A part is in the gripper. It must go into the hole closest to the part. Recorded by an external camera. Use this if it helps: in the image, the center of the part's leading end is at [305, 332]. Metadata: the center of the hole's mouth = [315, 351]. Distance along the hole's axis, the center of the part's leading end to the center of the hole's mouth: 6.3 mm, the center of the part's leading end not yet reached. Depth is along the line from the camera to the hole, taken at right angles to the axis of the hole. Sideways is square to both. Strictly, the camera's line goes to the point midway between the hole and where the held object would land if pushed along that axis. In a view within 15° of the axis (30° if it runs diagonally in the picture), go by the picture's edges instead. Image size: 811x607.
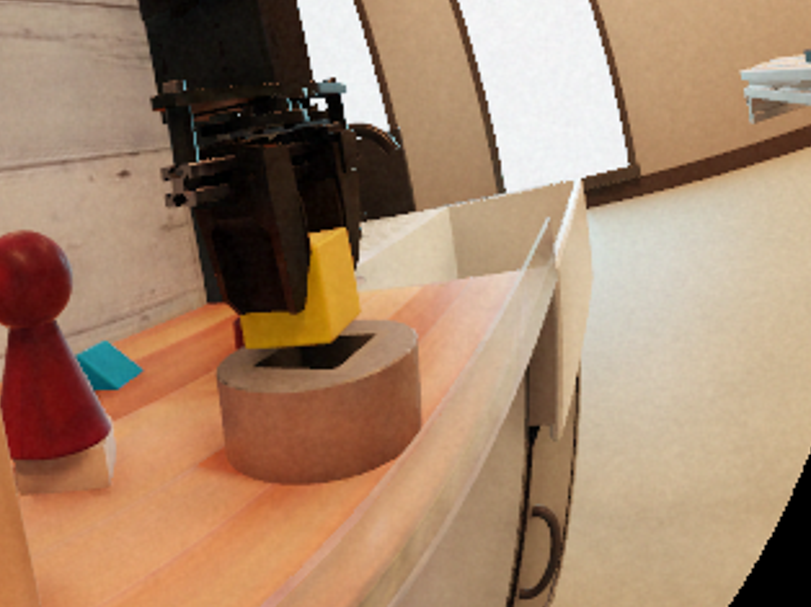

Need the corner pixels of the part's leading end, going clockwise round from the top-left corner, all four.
[244, 350], [283, 322], [362, 313], [332, 344]

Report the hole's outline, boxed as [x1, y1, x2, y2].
[250, 333, 377, 369]

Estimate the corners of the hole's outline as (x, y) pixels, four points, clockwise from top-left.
[250, 367], [299, 336], [377, 333], [336, 369]

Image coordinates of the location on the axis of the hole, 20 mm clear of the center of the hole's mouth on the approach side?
[307, 289]

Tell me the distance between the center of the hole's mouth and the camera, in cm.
19.7 cm

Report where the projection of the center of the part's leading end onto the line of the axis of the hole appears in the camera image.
[313, 332]

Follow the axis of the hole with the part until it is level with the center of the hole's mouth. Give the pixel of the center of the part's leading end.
[307, 351]

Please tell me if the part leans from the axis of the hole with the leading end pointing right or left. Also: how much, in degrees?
1.5° right

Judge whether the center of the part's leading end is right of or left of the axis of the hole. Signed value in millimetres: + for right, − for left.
-2.5

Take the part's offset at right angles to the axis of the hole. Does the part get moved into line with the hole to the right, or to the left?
right

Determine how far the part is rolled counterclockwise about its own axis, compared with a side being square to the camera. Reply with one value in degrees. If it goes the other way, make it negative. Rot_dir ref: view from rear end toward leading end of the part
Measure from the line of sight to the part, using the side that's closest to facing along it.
-25.3

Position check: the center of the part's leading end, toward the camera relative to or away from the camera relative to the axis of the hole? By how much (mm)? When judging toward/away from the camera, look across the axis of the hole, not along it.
Unclear from this view: probably between 4.0 mm toward and 8.0 mm away. I'd look again from closer, or from another side.
